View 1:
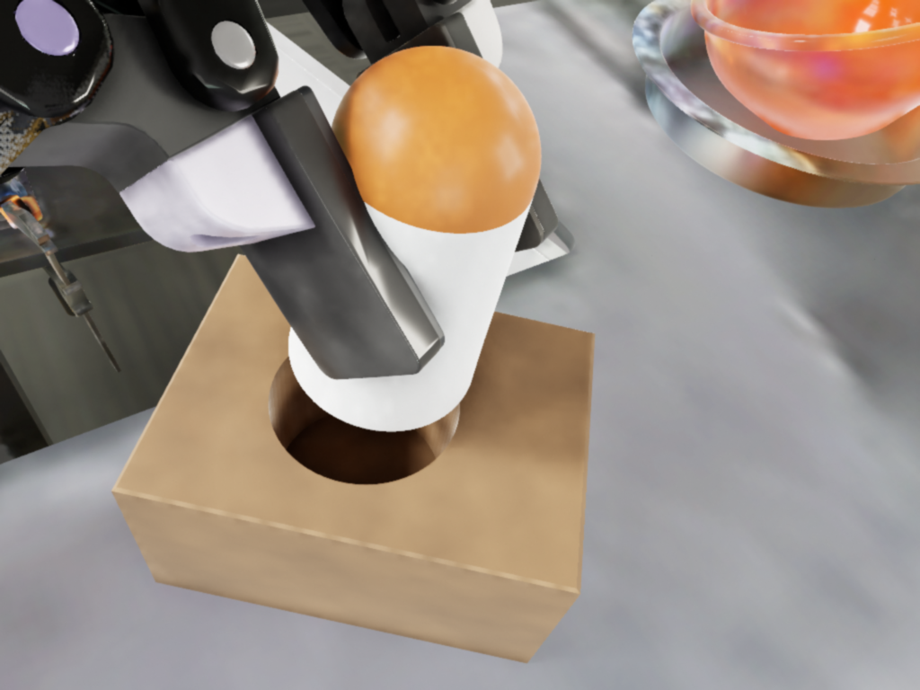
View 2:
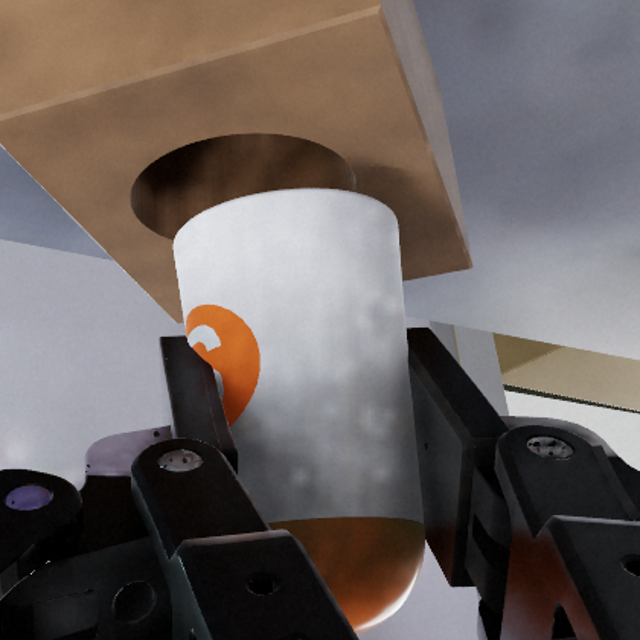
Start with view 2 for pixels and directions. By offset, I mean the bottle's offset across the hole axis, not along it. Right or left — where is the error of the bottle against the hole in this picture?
Right
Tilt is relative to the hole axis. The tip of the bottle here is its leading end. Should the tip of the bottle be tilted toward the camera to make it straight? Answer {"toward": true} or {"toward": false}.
{"toward": false}
